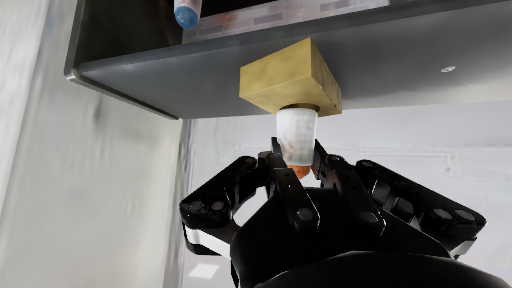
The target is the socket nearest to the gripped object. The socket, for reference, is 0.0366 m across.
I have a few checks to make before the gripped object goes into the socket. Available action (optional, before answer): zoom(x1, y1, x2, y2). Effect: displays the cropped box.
zoom(250, 90, 350, 190)
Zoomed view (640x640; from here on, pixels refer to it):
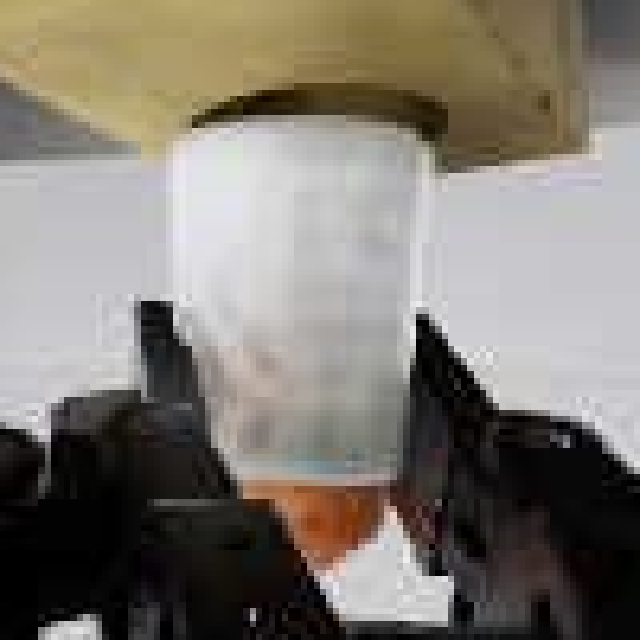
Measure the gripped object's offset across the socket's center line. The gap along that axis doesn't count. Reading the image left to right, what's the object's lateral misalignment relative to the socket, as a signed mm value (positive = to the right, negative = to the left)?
-2.3 mm
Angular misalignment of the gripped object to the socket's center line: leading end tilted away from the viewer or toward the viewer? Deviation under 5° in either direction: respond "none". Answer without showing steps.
toward
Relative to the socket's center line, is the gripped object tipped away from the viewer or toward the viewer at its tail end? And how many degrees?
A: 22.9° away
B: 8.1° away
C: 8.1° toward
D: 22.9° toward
B
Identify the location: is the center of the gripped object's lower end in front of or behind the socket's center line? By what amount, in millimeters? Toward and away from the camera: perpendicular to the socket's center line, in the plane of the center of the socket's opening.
Can't tell exactly from this view: probably between 14.0 mm in front and 2.0 mm in front. I'd look again from closer, or from another side.
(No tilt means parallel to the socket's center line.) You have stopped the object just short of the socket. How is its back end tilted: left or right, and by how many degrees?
Left, 2.6°
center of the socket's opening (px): (314, 131)
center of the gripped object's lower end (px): (297, 137)
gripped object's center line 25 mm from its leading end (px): (290, 318)
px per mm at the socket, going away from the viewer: 2.3
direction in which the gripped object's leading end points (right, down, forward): [0.04, -1.00, 0.00]
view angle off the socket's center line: 70.8°
